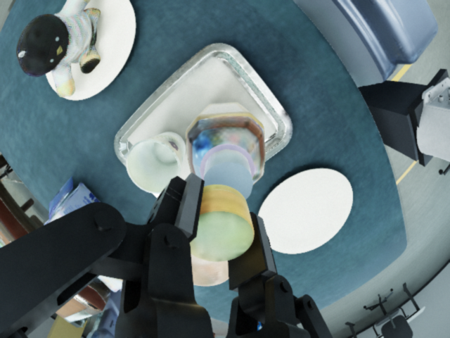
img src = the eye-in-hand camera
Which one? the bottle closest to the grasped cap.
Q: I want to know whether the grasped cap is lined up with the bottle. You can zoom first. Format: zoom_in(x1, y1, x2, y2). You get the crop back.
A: zoom_in(160, 150, 290, 280)
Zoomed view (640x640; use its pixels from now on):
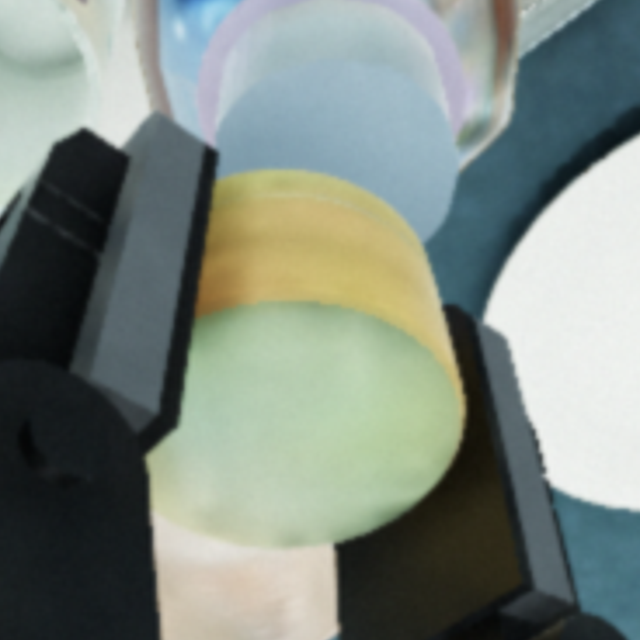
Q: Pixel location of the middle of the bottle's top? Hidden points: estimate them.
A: (335, 174)
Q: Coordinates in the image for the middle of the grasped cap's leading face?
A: (277, 303)
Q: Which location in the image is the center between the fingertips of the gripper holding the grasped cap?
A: (278, 323)
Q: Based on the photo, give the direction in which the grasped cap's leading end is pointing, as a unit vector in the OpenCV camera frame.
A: [-0.07, -0.41, 0.91]
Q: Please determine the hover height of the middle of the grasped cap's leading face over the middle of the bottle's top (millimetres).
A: 10 mm
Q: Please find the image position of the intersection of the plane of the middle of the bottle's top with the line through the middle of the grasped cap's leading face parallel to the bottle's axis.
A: (280, 248)
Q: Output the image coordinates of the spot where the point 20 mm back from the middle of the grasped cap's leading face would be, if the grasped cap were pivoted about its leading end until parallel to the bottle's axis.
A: (271, 438)
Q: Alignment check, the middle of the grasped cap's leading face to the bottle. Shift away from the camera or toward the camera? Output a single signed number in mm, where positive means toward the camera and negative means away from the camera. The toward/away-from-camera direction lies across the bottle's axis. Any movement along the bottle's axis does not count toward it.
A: 10
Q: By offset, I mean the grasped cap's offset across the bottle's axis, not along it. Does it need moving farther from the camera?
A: No.
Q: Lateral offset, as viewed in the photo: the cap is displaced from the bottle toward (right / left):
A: Left
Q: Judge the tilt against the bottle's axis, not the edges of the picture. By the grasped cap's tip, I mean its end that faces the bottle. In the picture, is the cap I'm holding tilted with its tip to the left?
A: Yes
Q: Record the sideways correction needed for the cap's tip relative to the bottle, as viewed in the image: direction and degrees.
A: Right, 3°
